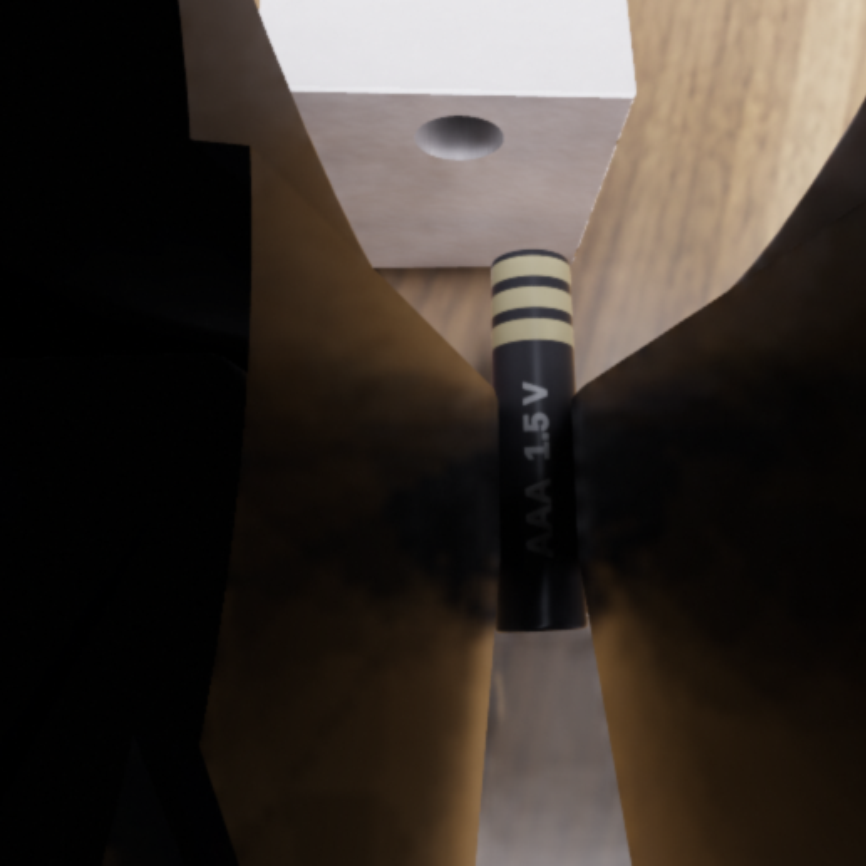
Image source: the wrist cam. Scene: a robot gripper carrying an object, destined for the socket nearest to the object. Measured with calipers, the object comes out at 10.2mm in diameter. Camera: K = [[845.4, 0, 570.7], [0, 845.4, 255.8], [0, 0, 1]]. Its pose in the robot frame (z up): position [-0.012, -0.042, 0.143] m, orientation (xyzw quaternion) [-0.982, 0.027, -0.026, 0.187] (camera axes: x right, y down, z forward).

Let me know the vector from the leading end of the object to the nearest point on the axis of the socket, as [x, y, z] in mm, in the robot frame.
[-8.4, 0.0, 6.5]
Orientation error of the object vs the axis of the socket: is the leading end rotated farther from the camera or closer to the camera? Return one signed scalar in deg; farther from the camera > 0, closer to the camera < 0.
+1
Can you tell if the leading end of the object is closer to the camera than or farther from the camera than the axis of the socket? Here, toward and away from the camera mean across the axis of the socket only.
farther
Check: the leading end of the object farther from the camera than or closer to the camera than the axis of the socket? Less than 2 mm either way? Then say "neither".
farther
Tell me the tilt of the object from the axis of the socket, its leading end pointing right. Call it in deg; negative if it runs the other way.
+1
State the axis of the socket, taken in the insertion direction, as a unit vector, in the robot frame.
[0.00, 1.00, 0.00]
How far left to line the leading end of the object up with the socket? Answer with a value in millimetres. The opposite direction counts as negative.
+8.6
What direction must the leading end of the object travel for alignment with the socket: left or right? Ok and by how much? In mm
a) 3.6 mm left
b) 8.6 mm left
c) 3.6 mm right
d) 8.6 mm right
b
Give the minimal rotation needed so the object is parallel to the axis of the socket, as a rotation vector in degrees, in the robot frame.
[1, 0, 1]
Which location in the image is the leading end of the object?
(530, 256)
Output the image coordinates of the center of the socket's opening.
(459, 138)
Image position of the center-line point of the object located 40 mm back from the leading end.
(540, 586)
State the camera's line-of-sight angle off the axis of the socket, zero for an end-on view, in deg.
60°
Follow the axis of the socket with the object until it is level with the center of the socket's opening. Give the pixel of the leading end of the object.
(525, 160)
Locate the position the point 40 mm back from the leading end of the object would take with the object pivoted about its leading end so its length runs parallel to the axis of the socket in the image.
(546, 586)
